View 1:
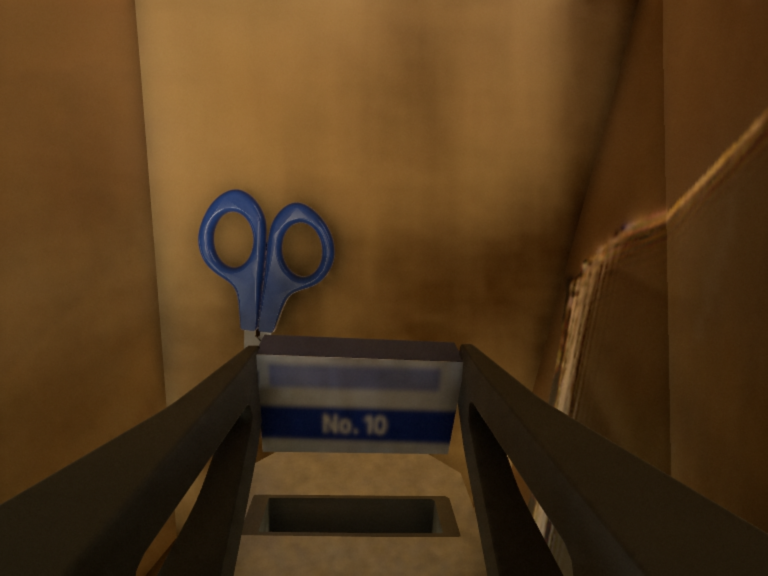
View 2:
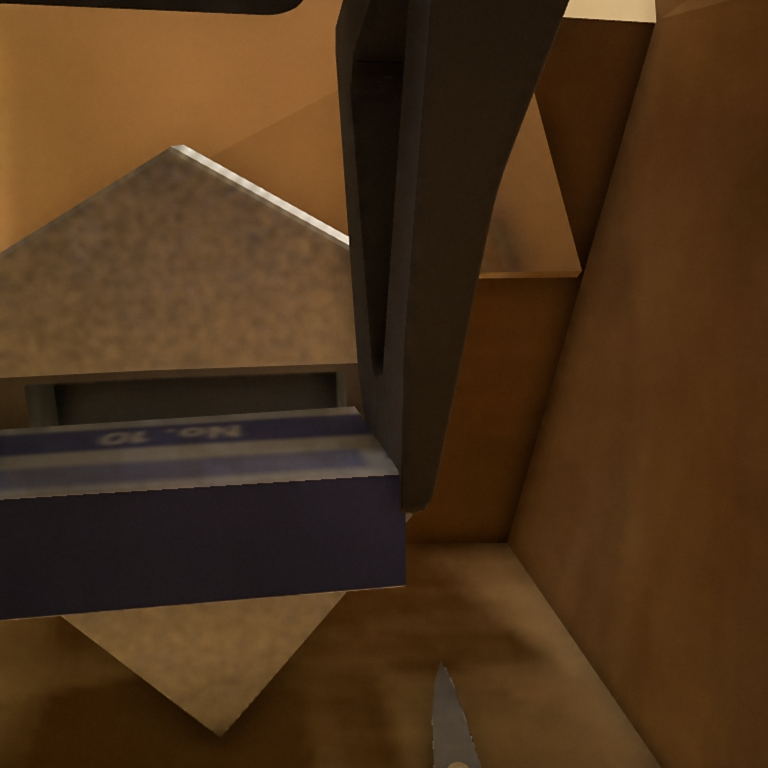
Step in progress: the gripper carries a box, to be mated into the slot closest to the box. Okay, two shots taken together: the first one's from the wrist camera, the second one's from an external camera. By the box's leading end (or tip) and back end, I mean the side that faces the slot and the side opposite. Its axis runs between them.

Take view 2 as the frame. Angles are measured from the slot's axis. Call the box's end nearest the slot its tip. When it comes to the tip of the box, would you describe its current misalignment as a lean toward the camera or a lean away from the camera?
Away
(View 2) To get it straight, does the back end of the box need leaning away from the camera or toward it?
Away from the camera
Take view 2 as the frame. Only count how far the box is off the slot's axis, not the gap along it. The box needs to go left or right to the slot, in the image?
Right
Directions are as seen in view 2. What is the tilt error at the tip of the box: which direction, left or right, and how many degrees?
Right, 2°
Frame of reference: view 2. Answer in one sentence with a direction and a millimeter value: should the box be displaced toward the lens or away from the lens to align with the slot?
It should be displaced 3.0 mm away from the lens.
